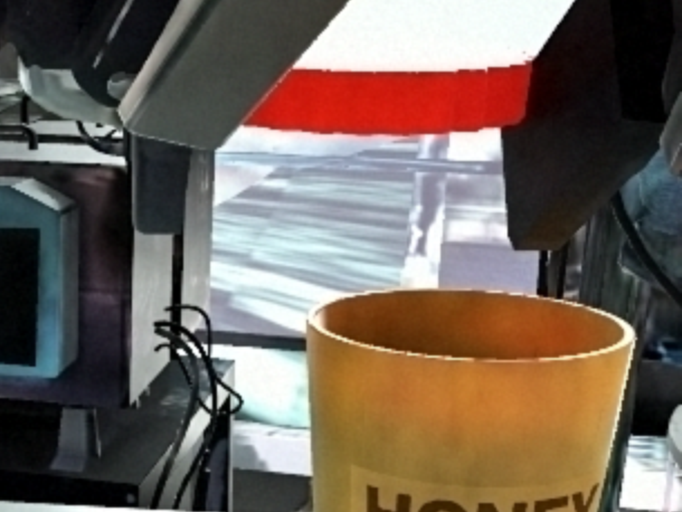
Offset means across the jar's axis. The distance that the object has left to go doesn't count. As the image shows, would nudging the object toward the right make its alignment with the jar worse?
No

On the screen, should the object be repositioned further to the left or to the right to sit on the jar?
It should be repositioned further to the right.

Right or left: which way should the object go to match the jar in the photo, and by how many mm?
Right, 19.2 mm

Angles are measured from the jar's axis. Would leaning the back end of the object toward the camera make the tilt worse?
Yes

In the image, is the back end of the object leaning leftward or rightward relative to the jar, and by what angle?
Rightward, 2°

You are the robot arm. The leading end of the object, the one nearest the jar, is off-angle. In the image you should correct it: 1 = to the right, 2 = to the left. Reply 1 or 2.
1

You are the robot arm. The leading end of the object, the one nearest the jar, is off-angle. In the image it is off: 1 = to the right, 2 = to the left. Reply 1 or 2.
2

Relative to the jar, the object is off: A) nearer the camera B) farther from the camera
B
